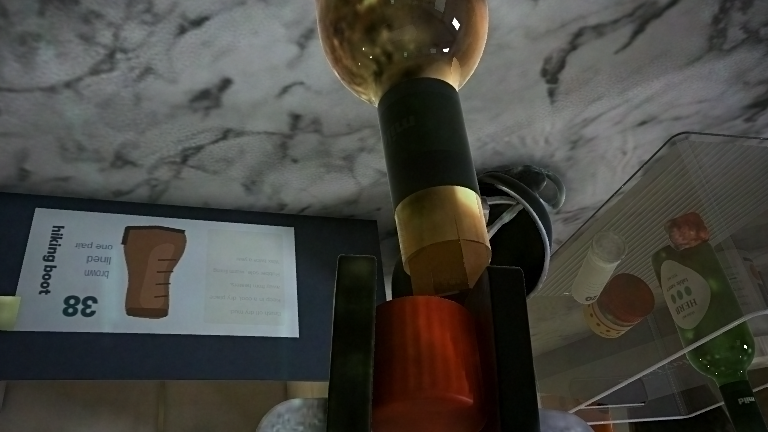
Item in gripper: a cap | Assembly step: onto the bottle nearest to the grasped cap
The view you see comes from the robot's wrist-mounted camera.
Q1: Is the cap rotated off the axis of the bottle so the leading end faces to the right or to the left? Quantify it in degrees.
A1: right, 4°

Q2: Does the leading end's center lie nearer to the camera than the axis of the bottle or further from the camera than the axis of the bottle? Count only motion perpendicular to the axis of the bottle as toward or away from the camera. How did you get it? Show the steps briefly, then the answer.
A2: Leading end at (417, 326), bottle at (456, 306)
Gap along the axis ≈ 6.4 mm
Pushed straight on, it lands at (413, 296)
Its miss has a component of 16.5 px nearer to the camera
Scale that way ≈ 1.78 px/mm
Offset = 16.5 / 1.78 = 9.3 mm
Final answer: nearer

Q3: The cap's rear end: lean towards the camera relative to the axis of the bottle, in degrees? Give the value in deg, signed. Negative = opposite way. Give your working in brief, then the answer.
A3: If it were straight, the cap would be seen about 70° from end-on
It's seen about 59° from end-on
Its rear end leans 70 - 59 = 11° nearer to the camera, so its leading end points further from the camera
Final answer: 11

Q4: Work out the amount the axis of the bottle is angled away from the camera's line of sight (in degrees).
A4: 69°

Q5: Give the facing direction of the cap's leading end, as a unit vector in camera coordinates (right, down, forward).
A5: [-0.03, -0.76, 0.65]

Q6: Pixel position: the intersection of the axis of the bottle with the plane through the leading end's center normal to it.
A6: (462, 334)

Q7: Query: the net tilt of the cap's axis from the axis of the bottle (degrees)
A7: 11°
